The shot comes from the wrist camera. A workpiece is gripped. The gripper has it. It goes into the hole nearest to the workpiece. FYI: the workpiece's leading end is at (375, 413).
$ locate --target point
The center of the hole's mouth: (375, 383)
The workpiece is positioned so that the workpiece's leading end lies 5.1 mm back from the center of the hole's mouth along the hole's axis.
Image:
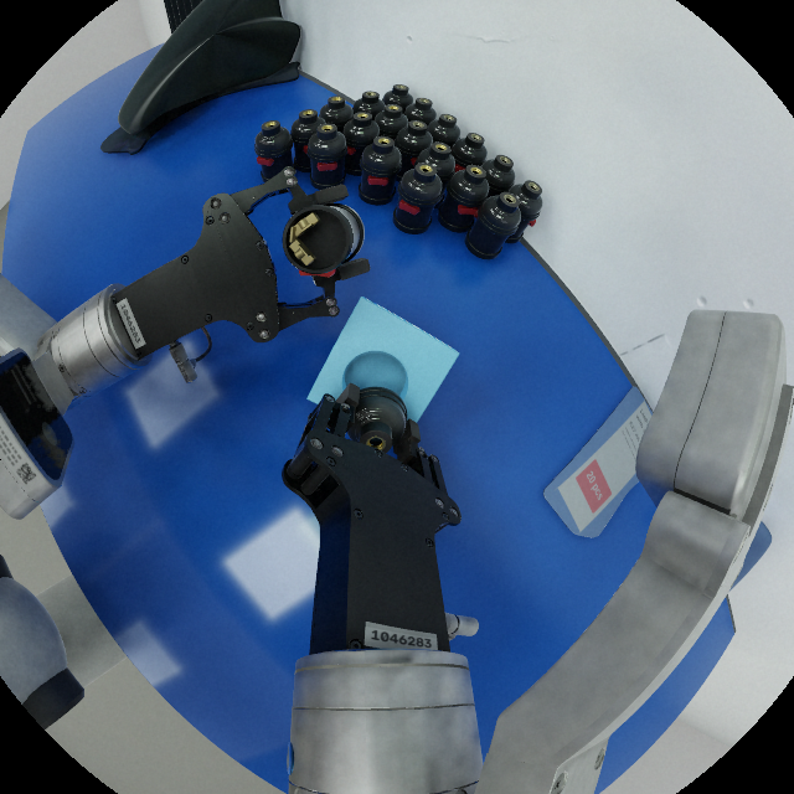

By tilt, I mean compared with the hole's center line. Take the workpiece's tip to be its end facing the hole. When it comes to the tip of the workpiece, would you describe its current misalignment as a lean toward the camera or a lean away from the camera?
Toward
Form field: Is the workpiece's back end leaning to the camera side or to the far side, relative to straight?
The back end leans 15° to the far side.
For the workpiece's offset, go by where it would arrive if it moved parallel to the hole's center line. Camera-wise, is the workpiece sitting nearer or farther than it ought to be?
farther
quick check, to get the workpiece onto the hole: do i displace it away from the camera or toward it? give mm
toward the camera, 18.6 mm
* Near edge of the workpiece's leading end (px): (375, 385)
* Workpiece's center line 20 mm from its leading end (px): (375, 432)
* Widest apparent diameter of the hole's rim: 66 px
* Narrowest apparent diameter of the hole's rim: 64 px
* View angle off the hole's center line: 15°
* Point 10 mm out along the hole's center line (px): (375, 387)
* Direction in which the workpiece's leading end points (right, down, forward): [-0.06, -0.52, 0.85]
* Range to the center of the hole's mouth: 21.7 cm
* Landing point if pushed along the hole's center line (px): (375, 410)
